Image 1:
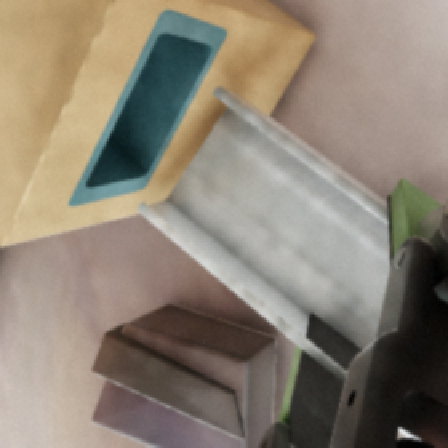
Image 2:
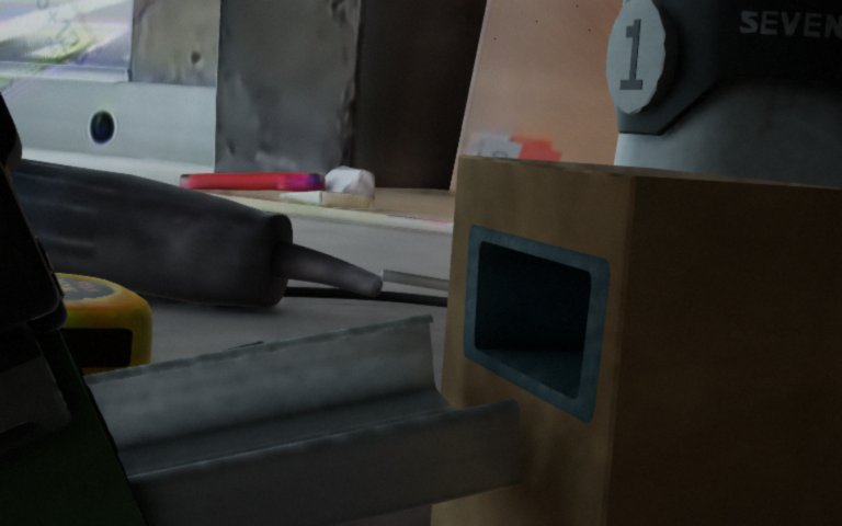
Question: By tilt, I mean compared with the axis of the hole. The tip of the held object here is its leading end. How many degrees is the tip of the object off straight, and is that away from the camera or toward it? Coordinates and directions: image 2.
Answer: 1.9°, toward the camera
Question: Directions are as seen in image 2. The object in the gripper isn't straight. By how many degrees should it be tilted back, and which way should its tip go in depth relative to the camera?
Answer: 1.9°, tip away from the camera
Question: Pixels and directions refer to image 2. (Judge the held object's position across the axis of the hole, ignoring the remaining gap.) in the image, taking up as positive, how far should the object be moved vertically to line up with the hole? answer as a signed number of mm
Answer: +15.0 mm
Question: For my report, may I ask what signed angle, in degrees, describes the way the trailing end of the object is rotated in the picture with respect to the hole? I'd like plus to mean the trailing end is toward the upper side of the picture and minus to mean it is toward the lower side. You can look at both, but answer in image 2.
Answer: -11.5°
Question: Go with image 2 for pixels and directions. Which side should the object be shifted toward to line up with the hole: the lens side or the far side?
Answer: the lens side
